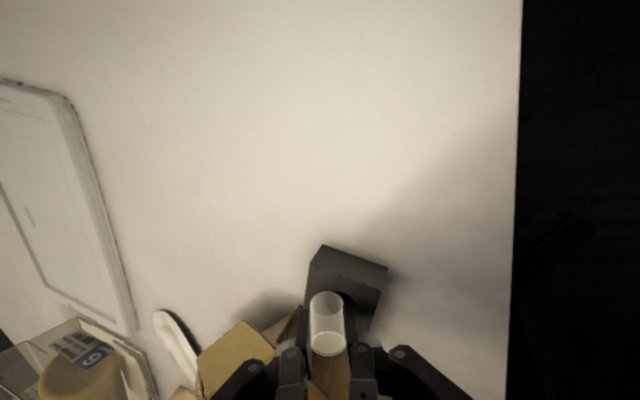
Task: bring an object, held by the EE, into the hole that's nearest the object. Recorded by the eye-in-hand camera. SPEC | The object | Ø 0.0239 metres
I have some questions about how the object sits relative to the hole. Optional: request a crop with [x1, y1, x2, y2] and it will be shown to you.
[280, 260, 380, 360]
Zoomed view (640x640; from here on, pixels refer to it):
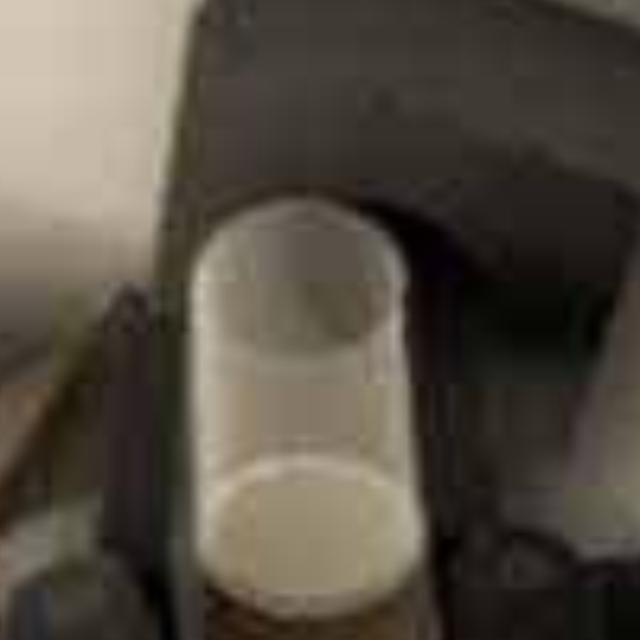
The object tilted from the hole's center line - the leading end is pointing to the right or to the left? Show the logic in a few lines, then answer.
Leading end at [299, 283]
30 mm back along its center line: [309, 513]
If it were straight, that would be at [192, 501]
The difference has a component of 111.4 px to the right
At about 10.49 px/mm, that's 111.4 / 10.49 = 10.6 mm
Its rear end leans asin(10.6 / 30) = 21° that way, so its leading end points to the left
=> Left
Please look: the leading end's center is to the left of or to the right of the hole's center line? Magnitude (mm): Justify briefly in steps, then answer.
Leading end at [299, 283], hole at [386, 287]
Gap along the axis ≈ 4.8 mm
Pushed straight in, it lands at [313, 254]
Its miss has a component of 80.0 px to the left
Scale that way ≈ 8.97 px/mm
Offset = 80.0 / 8.97 = 8.9 mm
=> 8.9 mm left
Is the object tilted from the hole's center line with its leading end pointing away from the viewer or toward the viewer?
Away
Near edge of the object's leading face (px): [329, 203]
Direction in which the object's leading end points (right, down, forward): [-0.01, -0.41, 0.91]
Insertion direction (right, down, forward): [0.37, -0.40, 0.84]
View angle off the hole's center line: 48°
